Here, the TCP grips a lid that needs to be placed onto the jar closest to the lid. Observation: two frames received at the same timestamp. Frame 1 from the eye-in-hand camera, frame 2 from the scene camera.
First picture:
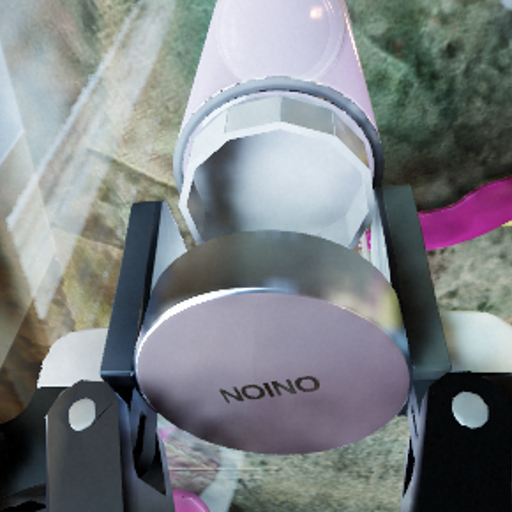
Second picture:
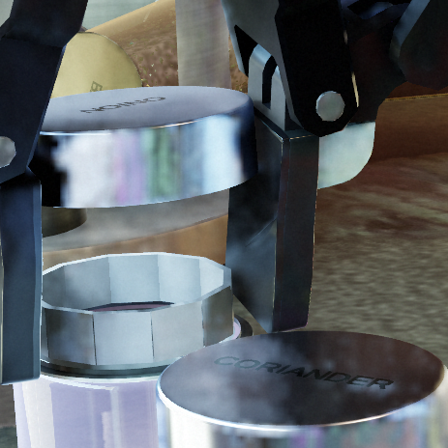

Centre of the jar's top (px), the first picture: (276, 208)
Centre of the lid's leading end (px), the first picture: (272, 325)
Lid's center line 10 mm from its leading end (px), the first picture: (270, 373)
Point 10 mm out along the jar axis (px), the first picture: (275, 244)
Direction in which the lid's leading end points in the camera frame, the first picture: [0.08, -0.64, 0.77]
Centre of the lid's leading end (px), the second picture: (130, 179)
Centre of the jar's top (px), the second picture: (128, 281)
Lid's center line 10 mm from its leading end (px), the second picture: (125, 121)
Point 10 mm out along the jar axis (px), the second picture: (124, 227)
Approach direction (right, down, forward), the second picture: [0.05, 0.97, 0.26]
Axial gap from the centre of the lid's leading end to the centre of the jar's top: 21 mm
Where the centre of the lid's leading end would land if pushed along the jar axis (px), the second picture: (138, 296)
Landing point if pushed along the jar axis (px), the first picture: (274, 243)
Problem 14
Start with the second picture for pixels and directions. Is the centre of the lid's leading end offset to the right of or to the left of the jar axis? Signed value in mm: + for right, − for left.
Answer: 2
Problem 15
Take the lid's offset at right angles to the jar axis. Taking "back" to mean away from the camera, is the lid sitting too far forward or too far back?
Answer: too far forward
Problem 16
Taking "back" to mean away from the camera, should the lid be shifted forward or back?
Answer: back
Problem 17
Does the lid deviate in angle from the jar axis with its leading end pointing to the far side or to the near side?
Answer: Near side
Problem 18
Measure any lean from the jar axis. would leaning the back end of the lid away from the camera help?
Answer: no
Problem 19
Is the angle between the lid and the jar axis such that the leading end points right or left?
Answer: Right
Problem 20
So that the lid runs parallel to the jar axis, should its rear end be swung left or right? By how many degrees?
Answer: Right, 2°
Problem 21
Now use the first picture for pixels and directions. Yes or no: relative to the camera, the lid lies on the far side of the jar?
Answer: Yes
